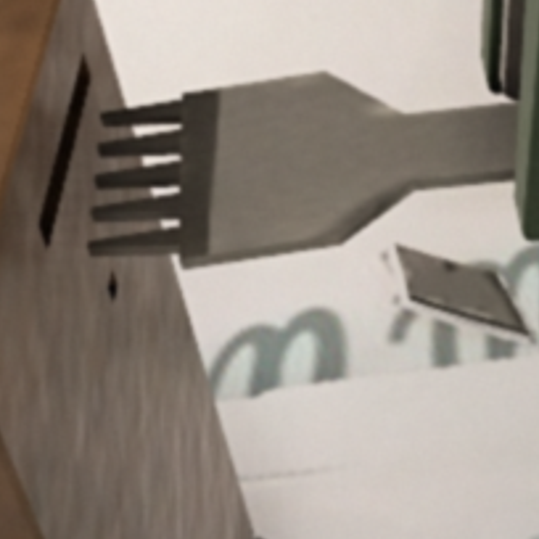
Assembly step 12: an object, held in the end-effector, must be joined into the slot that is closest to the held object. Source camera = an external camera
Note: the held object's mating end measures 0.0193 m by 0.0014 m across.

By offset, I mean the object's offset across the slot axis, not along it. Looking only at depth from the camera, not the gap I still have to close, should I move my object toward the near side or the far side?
Toward the near side.
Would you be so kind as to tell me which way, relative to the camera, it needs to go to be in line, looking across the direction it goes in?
Toward the camera
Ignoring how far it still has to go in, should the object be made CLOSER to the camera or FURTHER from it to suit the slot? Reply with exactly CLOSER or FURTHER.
CLOSER
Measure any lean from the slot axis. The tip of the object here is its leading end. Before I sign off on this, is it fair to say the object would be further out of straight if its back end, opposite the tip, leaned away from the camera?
Yes
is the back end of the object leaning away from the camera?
yes
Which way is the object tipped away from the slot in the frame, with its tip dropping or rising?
dropping
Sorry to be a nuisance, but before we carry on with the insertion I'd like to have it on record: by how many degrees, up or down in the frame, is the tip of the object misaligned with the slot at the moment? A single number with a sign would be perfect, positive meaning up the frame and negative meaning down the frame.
-5°
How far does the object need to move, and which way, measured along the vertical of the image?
3 mm toward the top
